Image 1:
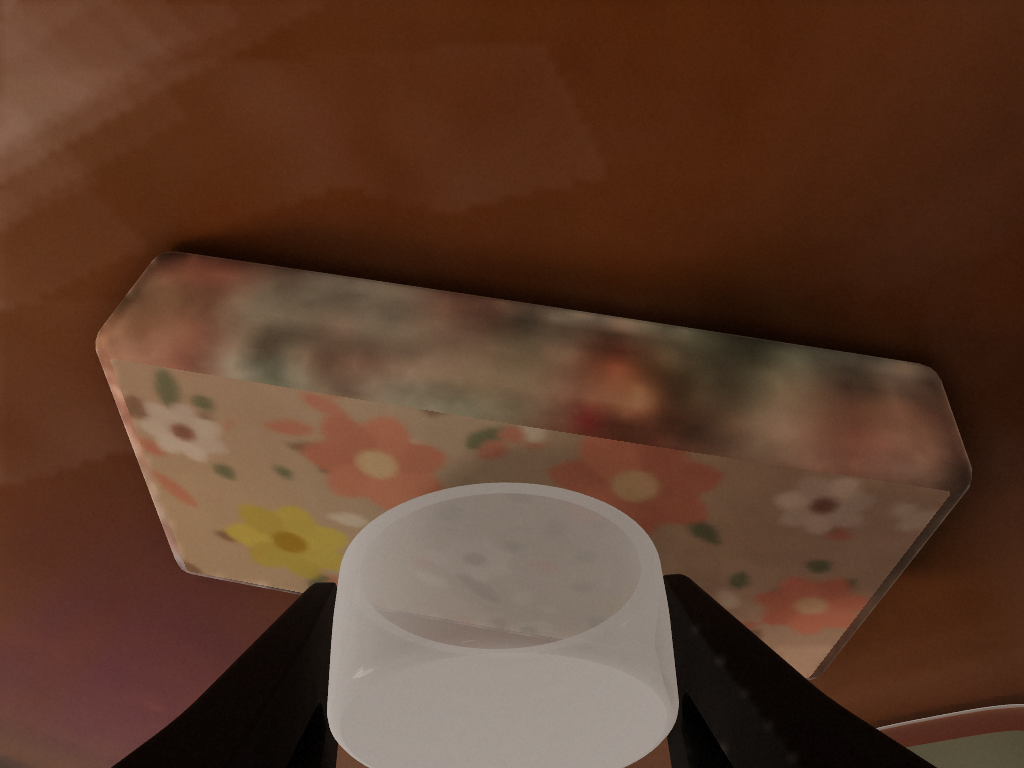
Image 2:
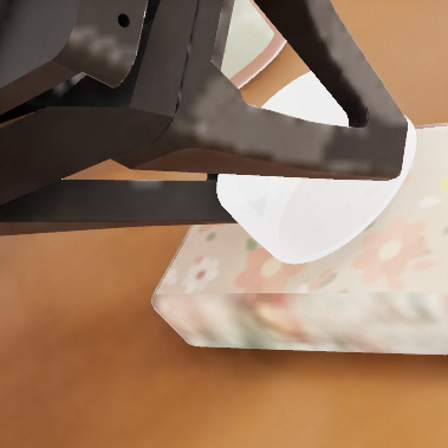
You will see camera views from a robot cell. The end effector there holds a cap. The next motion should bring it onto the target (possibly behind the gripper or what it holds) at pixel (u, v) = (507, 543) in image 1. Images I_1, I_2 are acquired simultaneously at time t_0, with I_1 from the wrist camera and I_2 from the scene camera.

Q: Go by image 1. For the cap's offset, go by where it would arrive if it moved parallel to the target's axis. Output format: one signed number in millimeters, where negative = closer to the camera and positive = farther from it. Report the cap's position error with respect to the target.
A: 2
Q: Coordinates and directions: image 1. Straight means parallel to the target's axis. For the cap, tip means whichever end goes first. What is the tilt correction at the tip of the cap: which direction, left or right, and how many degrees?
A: Right, 9°
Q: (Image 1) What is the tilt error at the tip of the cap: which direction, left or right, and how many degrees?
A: Left, 9°
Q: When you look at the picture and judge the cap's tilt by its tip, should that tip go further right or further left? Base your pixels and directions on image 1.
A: The tip should go further right.
